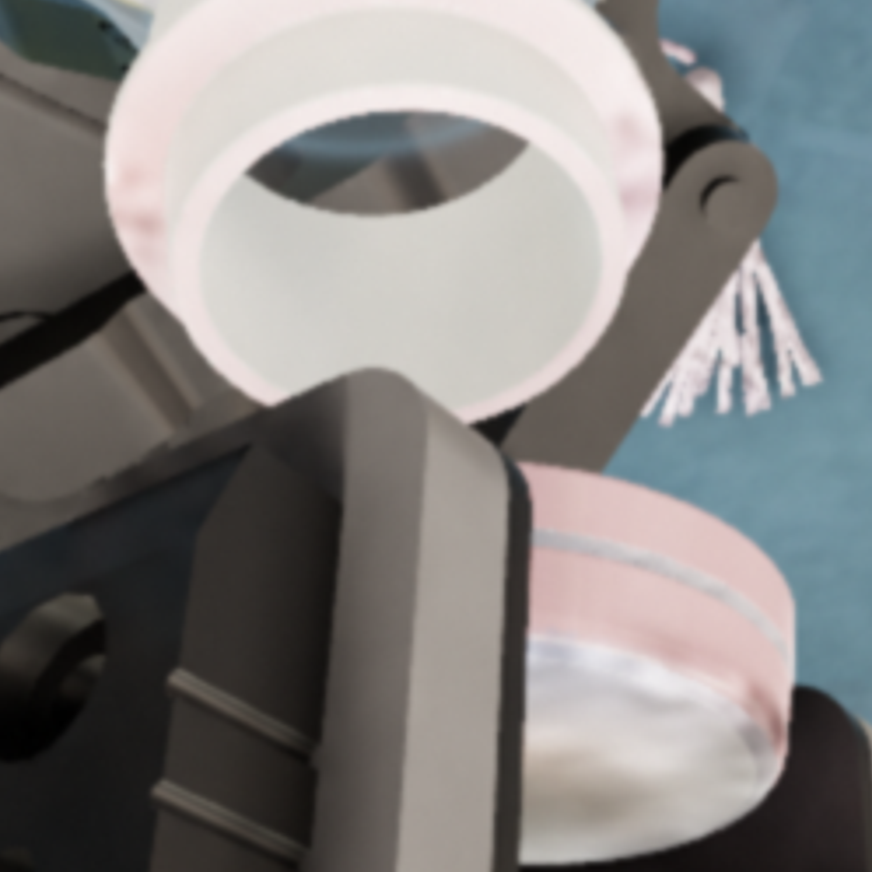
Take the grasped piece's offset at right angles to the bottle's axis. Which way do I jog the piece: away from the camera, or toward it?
toward
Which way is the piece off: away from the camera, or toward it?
away
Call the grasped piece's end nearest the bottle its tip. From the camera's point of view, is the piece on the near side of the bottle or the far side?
The far side.
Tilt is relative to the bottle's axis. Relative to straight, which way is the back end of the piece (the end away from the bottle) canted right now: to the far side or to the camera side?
Far side
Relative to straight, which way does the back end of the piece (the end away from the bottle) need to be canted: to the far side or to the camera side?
Camera side
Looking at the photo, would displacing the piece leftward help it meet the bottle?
Yes
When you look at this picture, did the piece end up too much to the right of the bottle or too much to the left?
right
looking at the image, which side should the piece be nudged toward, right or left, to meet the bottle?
left
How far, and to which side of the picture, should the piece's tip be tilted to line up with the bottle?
12° to the left
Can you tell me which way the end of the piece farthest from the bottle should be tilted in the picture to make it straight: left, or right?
Right
